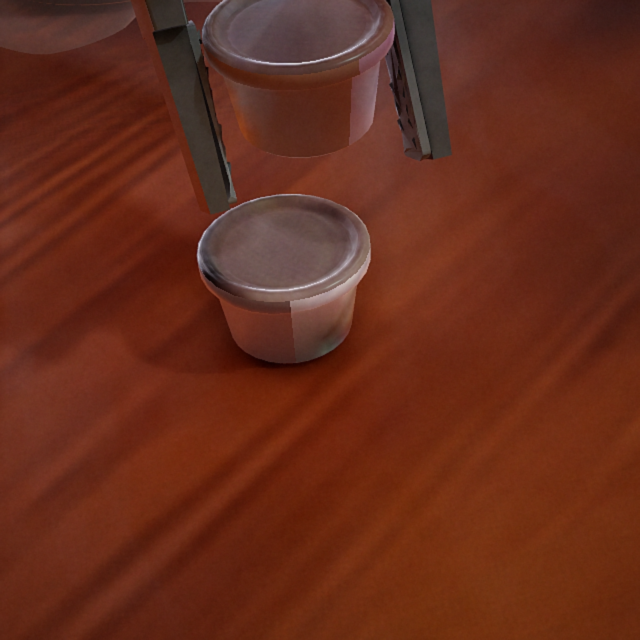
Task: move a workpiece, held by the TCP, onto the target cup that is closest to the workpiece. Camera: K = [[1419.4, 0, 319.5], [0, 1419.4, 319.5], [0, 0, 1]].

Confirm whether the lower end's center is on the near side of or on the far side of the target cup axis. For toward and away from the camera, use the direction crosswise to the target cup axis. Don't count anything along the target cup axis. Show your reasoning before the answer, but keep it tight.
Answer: Lower end at [307, 121], target cup at [283, 242]
Gap along the axis ≈ 30.2 mm
Pushed straight on, it lands at [316, 229]
Its miss has a component of 10.2 px to the far side
Scale that way ≈ 2.55 px/mm
Offset = 10.2 / 2.55 = 4.0 mm
So: Far side
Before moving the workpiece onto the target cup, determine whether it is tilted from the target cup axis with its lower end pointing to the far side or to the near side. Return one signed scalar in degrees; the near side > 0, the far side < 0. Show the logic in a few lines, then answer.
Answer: If it were straight, the workpiece would be seen about 57° from end-on
It's seen about 57° from end-on
Its rear end leans 57 - 57 = 0°
So: 0
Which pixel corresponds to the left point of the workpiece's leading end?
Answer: [239, 128]
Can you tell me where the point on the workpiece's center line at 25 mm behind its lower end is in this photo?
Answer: [297, 23]
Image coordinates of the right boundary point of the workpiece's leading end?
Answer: [374, 114]
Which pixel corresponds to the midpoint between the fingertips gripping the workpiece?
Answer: [324, 178]
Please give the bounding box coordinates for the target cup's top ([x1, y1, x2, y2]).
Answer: [196, 191, 369, 298]
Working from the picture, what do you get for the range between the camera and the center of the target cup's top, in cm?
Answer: 33.6 cm
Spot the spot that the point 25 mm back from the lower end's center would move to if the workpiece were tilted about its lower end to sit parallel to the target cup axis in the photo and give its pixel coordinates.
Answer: [298, 22]
